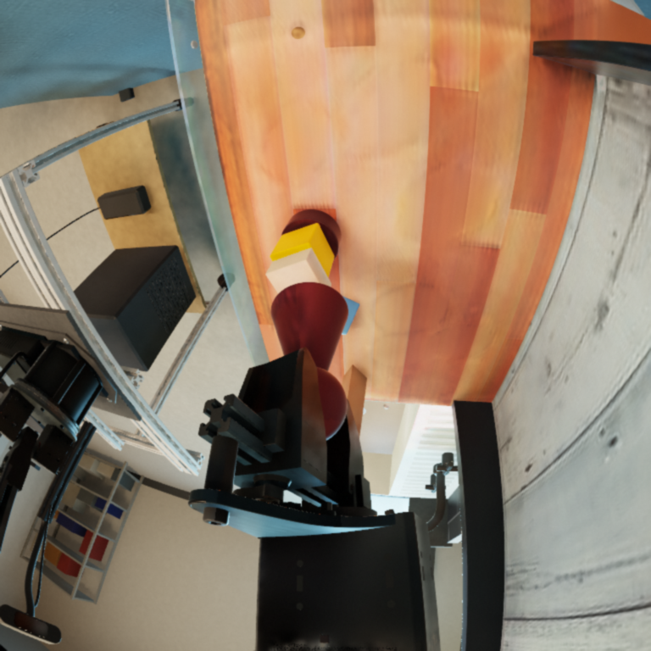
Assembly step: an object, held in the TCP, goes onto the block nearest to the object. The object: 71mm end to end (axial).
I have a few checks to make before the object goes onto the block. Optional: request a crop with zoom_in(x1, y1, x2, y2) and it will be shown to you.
zoom_in(250, 190, 420, 360)
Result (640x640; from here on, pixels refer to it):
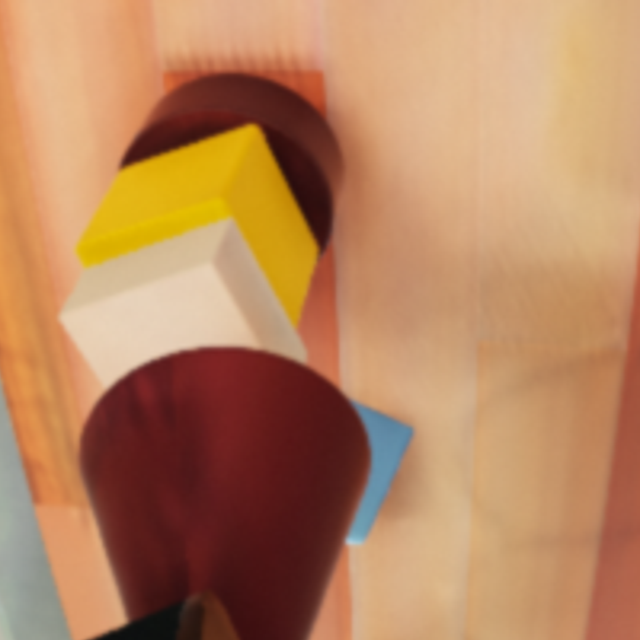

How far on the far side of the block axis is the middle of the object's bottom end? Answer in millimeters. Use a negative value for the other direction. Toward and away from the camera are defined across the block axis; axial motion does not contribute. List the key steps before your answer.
Leading end at (224, 457), block at (175, 361)
Gap along the axis ≈ 26.9 mm
Pushed straight on, it lands at (261, 342)
Its miss has a component of 47.2 px toward the camera
Scale that way ≈ 5.07 px/mm
Offset = 47.2 / 5.07 = 9.3 mm
=> -9.3

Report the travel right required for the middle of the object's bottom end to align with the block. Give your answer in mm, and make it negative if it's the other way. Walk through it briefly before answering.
Leading end at (224, 457), block at (175, 361)
Gap along the axis ≈ 26.9 mm
Pushed straight on, it lands at (261, 342)
Its miss has a component of 74.5 px right
Scale that way ≈ 6.52 px/mm
Offset = 74.5 / 6.52 = 11.4 mm
=> -11.4
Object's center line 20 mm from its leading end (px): (222, 565)
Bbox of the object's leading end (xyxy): [80, 341, 370, 557]
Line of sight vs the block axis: 40 degrees
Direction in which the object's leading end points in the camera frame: [-0.02, -0.70, 0.71]
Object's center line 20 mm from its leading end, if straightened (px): (191, 562)
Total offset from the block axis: 14.7 mm
